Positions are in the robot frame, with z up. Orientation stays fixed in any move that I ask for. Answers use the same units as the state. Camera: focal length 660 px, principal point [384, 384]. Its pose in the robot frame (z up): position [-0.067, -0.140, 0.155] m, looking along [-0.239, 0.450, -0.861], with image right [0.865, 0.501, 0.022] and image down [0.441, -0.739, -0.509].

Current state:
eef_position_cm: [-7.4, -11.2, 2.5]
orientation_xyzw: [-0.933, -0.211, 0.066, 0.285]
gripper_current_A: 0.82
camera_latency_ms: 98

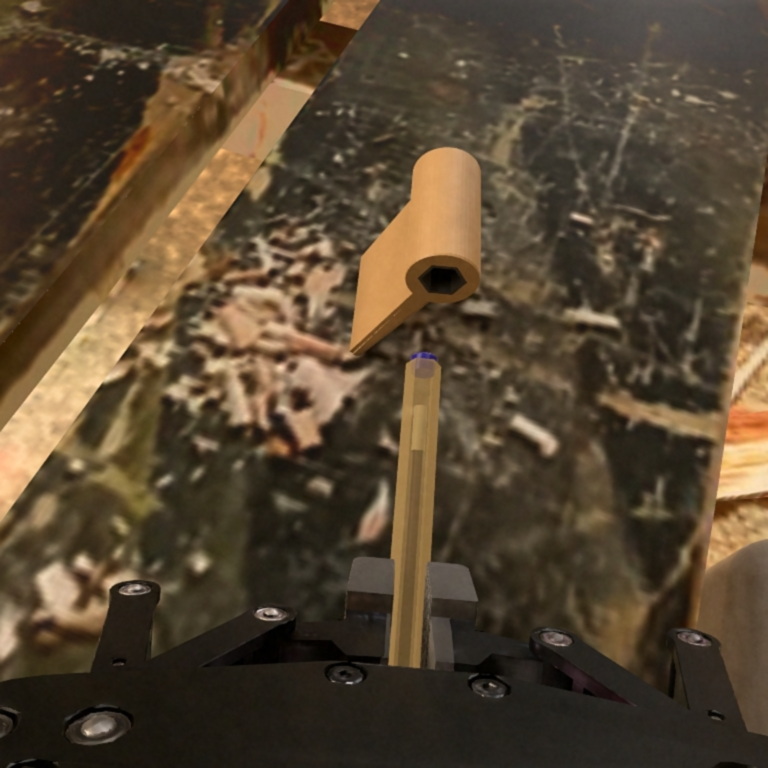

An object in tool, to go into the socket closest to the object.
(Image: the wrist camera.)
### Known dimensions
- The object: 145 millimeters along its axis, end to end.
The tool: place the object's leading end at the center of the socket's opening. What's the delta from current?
[-0.5, 1.8, 0.4]
